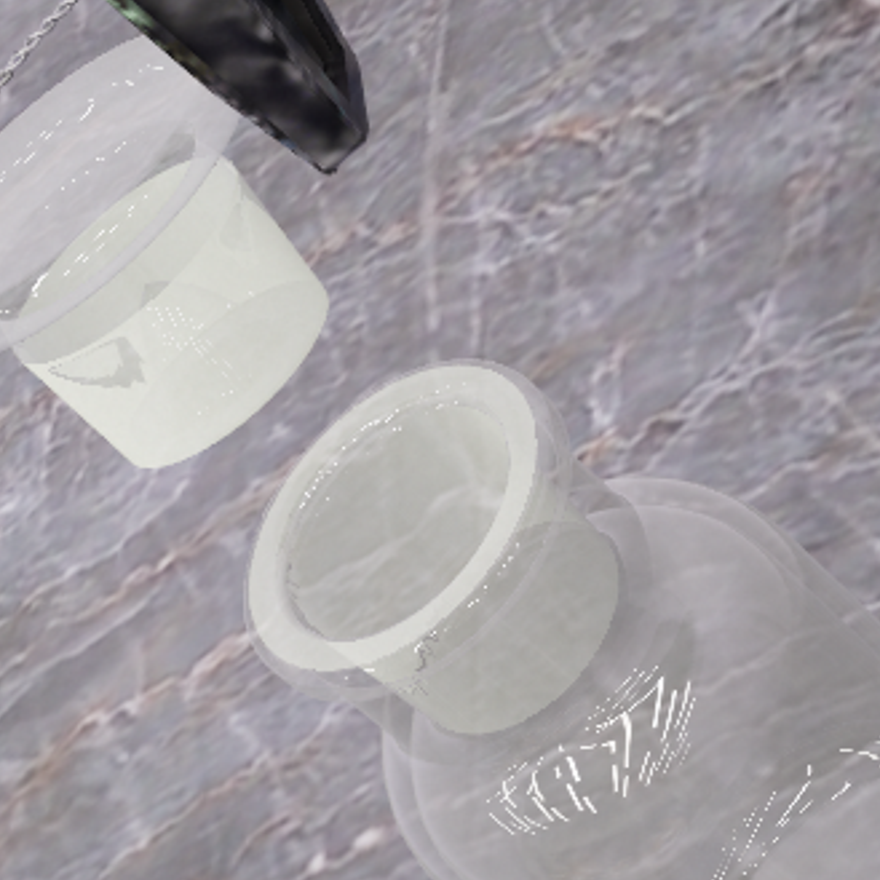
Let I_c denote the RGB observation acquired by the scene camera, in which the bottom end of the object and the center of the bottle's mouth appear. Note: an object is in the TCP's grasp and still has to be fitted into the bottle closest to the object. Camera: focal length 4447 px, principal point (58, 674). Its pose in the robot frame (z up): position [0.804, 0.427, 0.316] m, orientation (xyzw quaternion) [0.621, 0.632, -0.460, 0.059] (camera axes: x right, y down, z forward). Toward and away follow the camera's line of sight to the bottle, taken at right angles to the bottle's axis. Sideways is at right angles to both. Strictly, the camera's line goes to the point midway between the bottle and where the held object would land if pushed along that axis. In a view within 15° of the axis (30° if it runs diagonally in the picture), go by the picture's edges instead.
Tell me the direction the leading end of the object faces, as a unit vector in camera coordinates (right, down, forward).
[0.64, 0.66, 0.39]
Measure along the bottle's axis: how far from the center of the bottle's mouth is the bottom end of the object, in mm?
20.8 mm
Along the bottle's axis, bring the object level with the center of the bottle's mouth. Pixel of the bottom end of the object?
(372, 501)
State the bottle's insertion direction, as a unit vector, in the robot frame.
[0.00, 0.00, -1.00]
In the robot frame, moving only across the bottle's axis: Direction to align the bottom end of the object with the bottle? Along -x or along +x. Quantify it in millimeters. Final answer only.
2.2 mm +x
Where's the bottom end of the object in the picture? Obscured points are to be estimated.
(225, 373)
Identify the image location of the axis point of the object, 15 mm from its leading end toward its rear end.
(115, 250)
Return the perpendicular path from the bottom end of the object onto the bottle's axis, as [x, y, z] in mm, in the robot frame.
[2.2, 2.6, 0.0]
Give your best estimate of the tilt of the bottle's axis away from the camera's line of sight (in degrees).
53.3
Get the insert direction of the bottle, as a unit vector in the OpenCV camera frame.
[0.65, 0.51, 0.57]
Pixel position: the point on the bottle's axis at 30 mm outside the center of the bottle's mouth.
(175, 327)
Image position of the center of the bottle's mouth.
(390, 515)
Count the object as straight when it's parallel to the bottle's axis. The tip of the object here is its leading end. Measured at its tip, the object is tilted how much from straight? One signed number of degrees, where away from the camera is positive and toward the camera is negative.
-12.2°
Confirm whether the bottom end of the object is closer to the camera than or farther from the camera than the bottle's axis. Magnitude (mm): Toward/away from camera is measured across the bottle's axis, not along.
3.5 mm farther
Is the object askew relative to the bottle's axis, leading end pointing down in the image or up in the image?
Down
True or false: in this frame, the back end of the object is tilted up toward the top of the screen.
True
